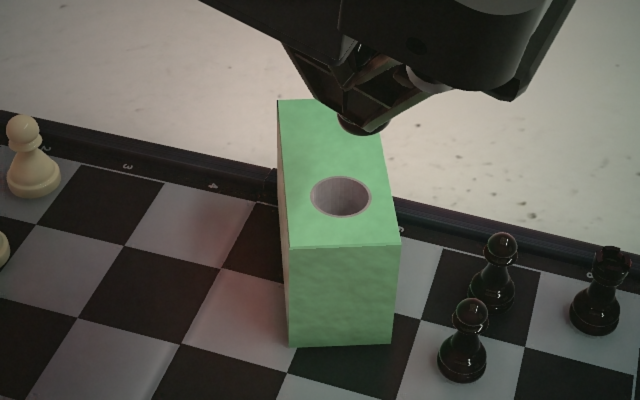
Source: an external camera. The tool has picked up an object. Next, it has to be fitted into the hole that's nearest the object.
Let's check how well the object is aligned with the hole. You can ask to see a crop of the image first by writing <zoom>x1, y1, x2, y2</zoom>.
<zoom>190, 0, 530, 340</zoom>
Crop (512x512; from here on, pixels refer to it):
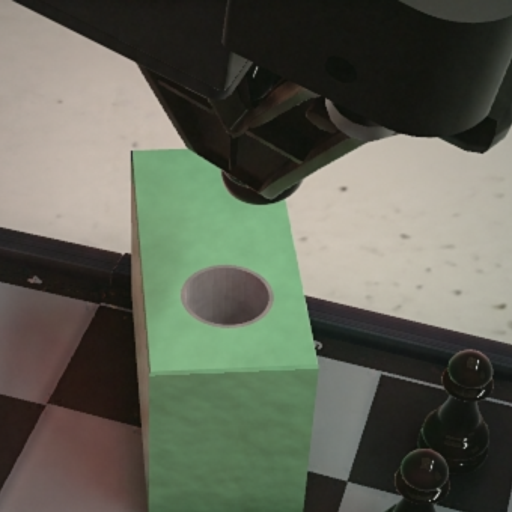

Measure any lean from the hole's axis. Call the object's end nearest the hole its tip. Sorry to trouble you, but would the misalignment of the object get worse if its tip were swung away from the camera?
Yes

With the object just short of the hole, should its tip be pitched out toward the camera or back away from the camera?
Out toward the camera

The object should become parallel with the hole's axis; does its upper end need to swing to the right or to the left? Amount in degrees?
Right, 9°

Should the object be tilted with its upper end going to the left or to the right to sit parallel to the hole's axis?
Right

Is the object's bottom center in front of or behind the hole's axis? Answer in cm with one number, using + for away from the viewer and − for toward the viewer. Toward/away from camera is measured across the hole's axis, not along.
-0.3
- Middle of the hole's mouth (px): (227, 295)
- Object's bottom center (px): (264, 173)
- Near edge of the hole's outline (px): (225, 324)
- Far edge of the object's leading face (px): (264, 141)
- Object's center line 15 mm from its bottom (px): (251, 103)
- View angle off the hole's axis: 47°
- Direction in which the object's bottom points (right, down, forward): [0.15, 0.57, 0.80]
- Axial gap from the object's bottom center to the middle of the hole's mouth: 2.7 cm
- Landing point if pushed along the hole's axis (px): (255, 309)
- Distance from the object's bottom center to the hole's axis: 0.5 cm
